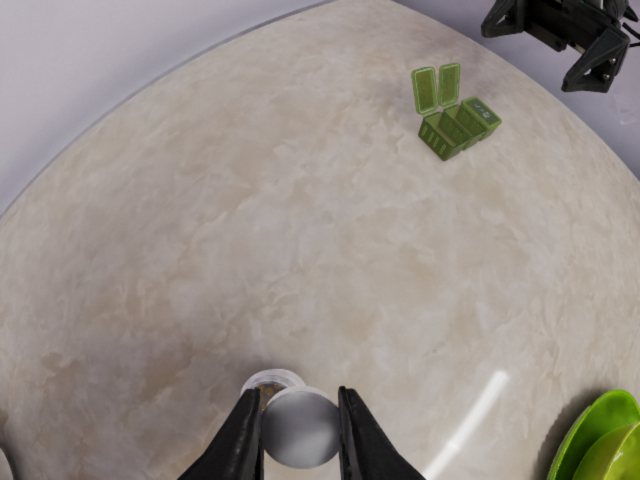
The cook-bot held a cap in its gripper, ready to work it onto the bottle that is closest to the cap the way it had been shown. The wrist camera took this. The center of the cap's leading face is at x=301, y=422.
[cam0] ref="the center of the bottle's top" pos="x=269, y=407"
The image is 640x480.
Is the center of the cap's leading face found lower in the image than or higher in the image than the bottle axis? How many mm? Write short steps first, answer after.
Leading end at x=301, y=422, bottle at x=269, y=407
Gap along the axis ≈ 20.7 mm
Pushed straight on, it lands at x=302, y=413
Its miss has a component of 5.1 px toward the bottom of the picture
Scale that way ≈ 2.19 px/mm
Offset = 5.1 / 2.19 = 2.3 mm
Answer: 2.3 mm lower
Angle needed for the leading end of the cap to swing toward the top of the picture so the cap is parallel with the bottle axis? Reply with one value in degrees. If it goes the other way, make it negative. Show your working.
Leading end at x=301, y=422
10 mm back along its center line: x=301, y=429
If it were straight, that would be at x=301, y=427
The difference has a component of 1.9 px toward the bottom of the picture
At about 2.77 px/mm, that's 1.9 / 2.77 = 0.7 mm
Its tail end leans asin(0.7 / 10) = 4° that way, so its leading end points toward the top of the picture
Answer: -4
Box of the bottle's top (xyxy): [241, 380, 297, 433]
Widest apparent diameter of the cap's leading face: 79 px
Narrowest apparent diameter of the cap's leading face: 71 px
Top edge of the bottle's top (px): x=269, y=380
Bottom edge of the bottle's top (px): x=269, y=434
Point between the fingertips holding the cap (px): x=301, y=403
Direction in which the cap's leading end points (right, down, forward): [-0.06, 0.34, 0.94]
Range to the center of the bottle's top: 13.6 cm
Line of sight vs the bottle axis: 11 degrees
